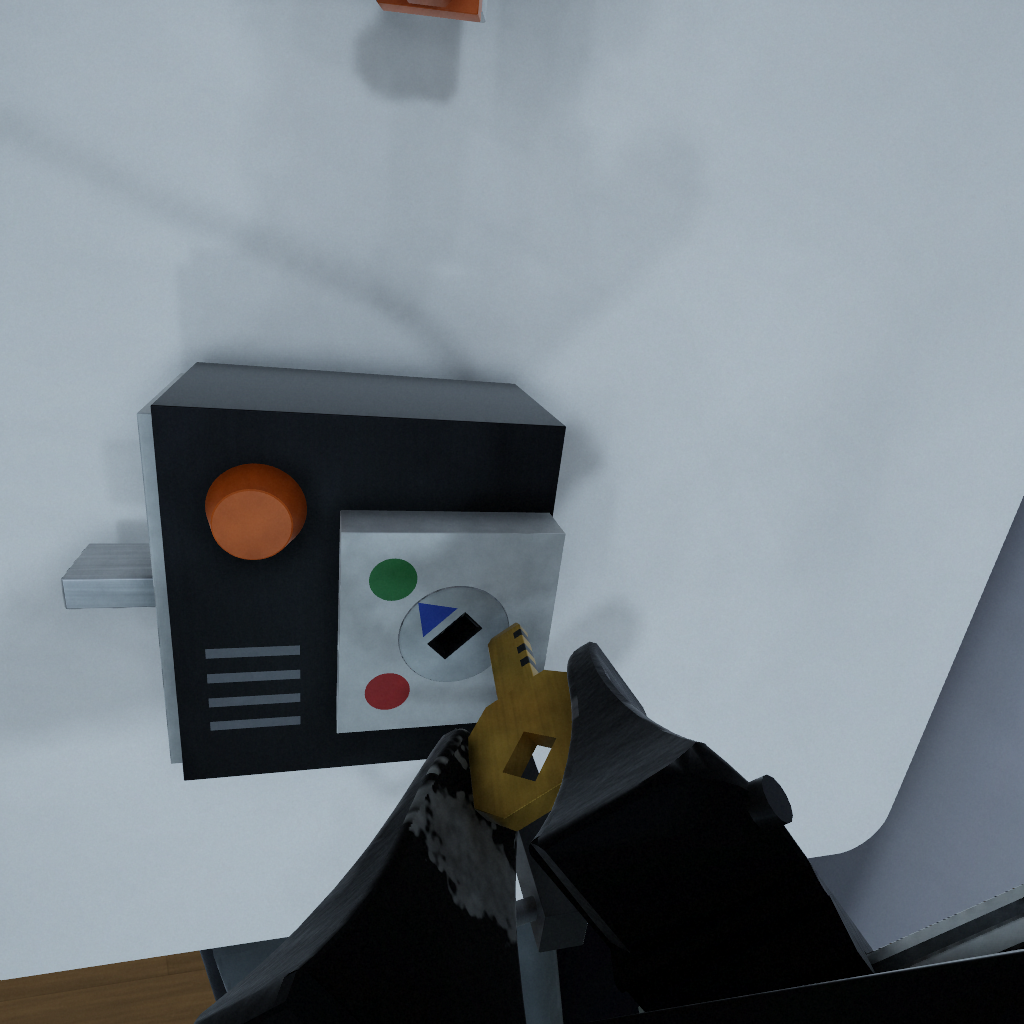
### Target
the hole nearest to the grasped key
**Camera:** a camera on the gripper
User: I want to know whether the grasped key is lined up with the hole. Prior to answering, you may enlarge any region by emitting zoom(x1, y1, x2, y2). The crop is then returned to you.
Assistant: zoom(370, 520, 620, 770)
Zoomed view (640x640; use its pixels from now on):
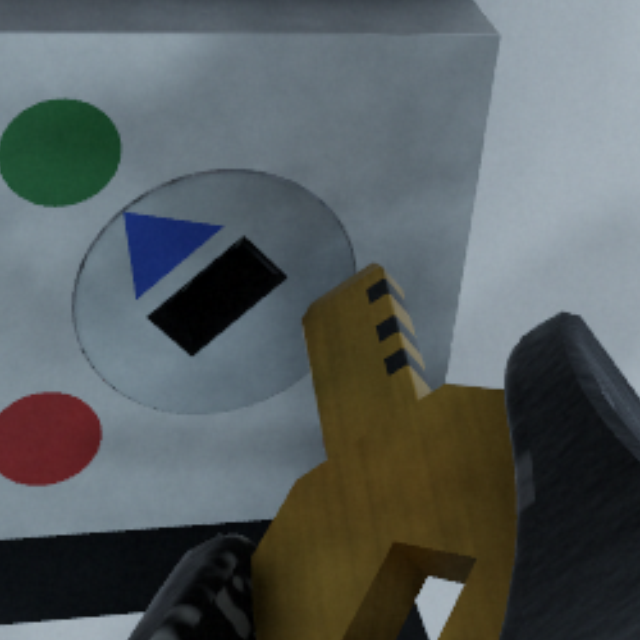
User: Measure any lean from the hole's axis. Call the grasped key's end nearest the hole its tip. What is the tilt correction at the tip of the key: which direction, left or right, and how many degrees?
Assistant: Left, 6°
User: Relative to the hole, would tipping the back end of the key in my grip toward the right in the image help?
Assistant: Yes
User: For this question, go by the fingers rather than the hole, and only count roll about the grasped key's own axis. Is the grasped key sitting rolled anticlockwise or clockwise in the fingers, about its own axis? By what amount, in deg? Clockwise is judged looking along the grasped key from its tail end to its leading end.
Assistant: clockwise, 1°
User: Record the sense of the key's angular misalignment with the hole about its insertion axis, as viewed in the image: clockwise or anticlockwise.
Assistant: clockwise
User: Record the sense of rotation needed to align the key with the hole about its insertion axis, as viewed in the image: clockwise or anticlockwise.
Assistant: anticlockwise
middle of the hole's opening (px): (217, 297)
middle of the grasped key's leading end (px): (347, 288)
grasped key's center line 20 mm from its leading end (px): (377, 417)
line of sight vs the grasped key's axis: 36°
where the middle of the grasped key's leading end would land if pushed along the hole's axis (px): (330, 249)
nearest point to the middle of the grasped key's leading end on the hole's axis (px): (229, 338)
